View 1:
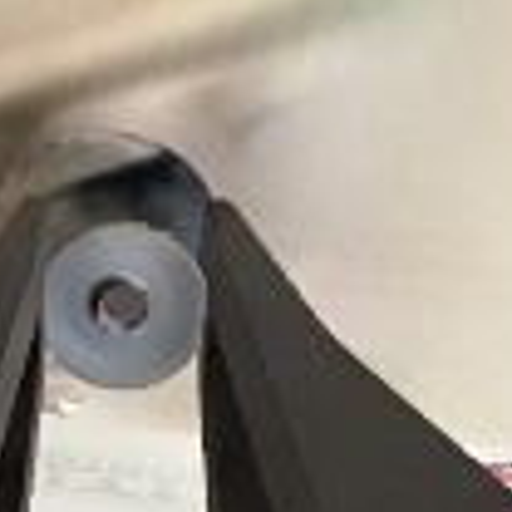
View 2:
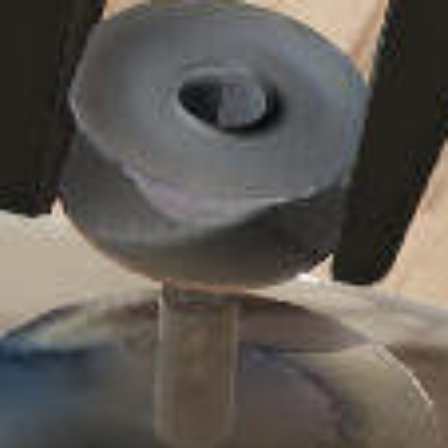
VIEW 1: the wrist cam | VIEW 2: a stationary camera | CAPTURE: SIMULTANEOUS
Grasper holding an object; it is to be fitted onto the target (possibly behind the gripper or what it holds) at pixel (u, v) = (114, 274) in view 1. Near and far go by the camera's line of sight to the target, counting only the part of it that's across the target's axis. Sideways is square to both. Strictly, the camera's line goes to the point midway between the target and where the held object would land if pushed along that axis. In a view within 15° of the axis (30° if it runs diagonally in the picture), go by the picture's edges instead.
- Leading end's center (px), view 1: (123, 298)
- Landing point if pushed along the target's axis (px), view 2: (199, 286)
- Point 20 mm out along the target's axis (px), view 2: (211, 50)
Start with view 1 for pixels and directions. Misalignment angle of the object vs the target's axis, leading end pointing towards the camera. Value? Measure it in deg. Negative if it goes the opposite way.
-10.8
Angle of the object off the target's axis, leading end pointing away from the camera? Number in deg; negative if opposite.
10.8
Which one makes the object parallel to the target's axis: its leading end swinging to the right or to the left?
Left
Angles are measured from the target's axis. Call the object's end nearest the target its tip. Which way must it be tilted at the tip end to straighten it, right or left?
left
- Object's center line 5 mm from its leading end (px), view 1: (123, 305)
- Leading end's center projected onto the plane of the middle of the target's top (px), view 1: (115, 280)
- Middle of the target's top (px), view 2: (199, 293)
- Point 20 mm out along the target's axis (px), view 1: (134, 321)
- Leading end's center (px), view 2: (204, 186)
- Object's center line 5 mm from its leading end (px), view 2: (214, 133)
